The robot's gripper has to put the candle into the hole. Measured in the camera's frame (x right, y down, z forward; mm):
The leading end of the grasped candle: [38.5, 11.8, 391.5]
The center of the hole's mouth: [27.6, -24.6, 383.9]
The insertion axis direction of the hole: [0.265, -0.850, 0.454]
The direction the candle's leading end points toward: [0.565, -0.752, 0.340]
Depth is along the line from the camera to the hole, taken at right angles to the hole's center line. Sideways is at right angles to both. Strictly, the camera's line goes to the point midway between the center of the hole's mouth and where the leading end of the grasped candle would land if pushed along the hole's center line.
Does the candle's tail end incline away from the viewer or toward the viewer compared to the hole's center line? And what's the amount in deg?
4.4 degrees away
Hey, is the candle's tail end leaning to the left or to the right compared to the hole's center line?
Left
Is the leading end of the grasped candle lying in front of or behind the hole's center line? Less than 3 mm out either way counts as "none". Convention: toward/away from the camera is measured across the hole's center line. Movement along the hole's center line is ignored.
Behind
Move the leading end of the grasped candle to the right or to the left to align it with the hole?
Left
